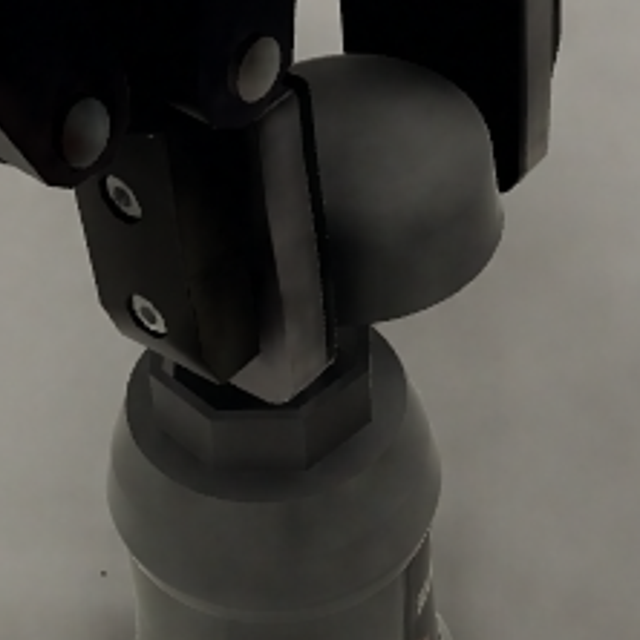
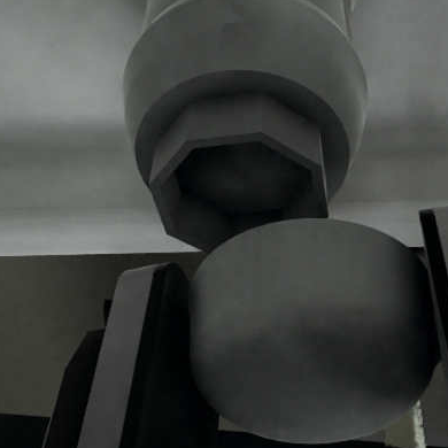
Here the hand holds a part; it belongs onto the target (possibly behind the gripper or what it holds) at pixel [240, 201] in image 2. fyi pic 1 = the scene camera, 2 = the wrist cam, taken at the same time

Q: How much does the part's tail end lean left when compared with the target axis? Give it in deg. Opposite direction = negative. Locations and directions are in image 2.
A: +1
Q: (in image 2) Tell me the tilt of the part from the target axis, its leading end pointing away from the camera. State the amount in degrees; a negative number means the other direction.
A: +2
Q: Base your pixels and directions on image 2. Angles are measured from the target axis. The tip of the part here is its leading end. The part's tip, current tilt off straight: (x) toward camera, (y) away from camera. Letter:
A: y
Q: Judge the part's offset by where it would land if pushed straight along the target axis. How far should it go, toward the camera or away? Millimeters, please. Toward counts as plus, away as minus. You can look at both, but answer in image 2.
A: +4.1 mm
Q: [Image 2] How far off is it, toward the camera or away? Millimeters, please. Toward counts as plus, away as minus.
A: -4.1 mm
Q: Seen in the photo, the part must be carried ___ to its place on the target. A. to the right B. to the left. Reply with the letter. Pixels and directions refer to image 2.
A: B
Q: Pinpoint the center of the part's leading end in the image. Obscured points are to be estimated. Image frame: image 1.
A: (348, 219)
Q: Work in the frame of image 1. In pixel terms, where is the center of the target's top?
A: (260, 338)
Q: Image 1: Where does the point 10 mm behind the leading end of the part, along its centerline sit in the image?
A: (342, 143)
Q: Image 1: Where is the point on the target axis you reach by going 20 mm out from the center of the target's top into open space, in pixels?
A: (247, 200)
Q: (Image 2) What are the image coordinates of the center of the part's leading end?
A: (310, 307)
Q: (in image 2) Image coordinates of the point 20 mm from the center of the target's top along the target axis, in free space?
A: (234, 320)
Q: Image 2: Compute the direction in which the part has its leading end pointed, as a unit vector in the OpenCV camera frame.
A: [0.01, -0.67, 0.74]
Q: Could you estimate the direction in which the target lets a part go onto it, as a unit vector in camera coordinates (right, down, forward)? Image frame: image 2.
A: [0.00, -0.70, 0.71]
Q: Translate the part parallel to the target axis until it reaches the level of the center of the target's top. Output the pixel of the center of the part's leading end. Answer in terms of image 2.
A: (307, 222)
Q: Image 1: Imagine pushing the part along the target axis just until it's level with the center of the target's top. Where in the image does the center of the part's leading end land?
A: (352, 321)
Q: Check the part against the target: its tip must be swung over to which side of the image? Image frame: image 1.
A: Left
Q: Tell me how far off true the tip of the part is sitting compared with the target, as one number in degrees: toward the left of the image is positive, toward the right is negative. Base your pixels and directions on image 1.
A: -2°
